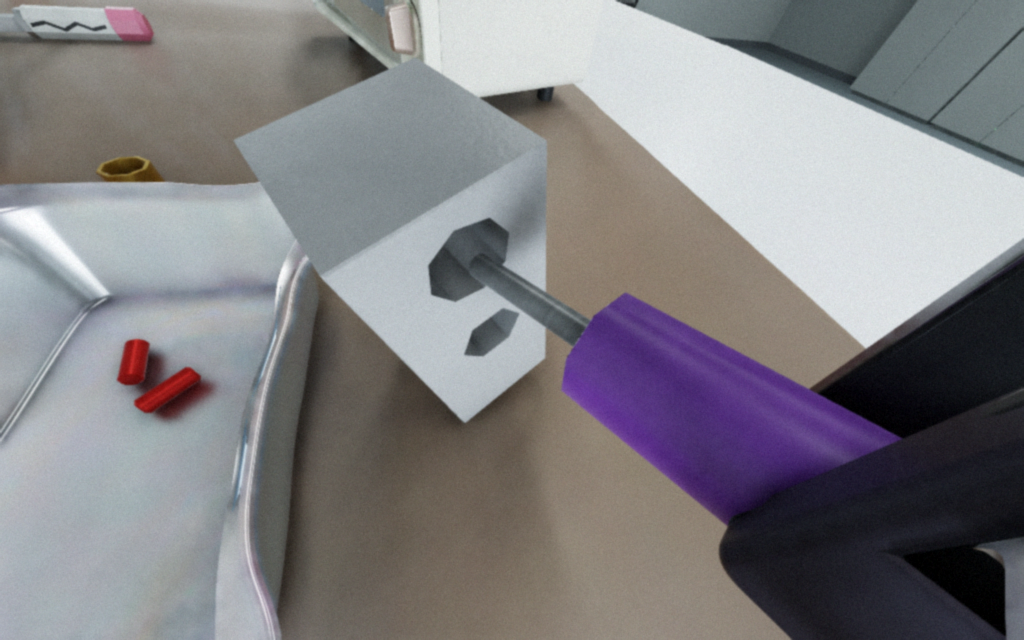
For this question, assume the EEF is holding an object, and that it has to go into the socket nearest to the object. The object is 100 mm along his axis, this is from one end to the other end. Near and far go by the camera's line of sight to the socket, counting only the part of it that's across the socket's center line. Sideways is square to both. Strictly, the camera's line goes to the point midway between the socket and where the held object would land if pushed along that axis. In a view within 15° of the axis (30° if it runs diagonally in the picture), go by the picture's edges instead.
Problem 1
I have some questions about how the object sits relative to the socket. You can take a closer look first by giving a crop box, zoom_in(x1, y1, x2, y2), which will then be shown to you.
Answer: zoom_in(340, 130, 850, 640)
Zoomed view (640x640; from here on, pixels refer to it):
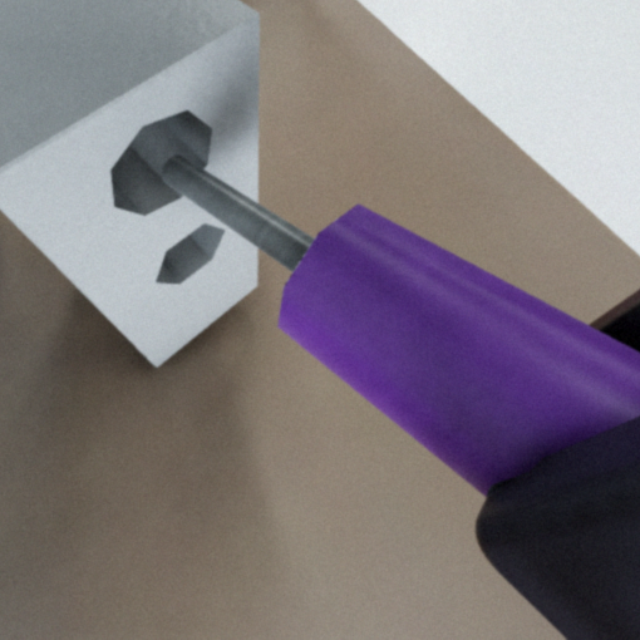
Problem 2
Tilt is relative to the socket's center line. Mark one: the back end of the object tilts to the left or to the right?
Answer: right
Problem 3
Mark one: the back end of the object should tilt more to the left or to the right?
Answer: left
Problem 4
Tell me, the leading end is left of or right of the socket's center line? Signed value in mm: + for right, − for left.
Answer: 0.9
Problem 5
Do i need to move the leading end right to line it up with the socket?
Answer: no
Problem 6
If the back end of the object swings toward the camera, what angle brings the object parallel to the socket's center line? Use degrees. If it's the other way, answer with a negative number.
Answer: -8
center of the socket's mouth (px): (164, 167)
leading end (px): (171, 168)
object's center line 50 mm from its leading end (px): (415, 329)
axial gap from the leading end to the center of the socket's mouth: 1.1 mm
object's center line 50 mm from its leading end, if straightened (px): (378, 375)
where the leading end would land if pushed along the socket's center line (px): (168, 164)
